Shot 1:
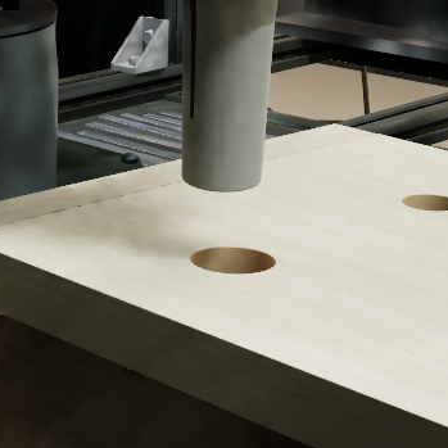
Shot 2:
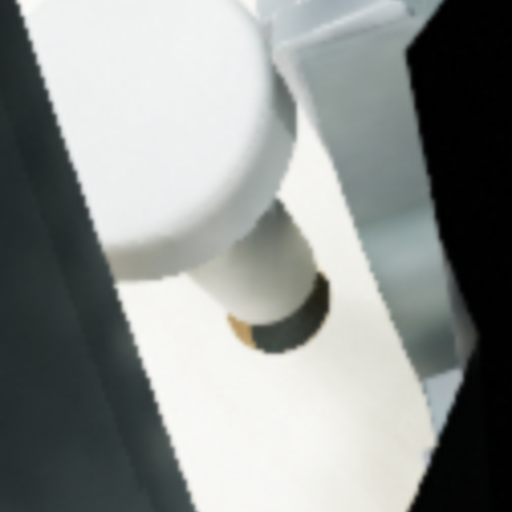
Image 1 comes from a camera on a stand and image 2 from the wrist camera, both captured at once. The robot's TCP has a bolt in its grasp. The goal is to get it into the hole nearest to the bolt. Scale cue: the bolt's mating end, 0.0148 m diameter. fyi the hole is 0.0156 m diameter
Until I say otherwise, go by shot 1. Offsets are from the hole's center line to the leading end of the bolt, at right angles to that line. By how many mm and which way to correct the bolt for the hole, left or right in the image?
2.7 mm right
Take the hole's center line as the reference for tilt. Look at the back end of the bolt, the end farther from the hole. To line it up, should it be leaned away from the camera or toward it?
Away
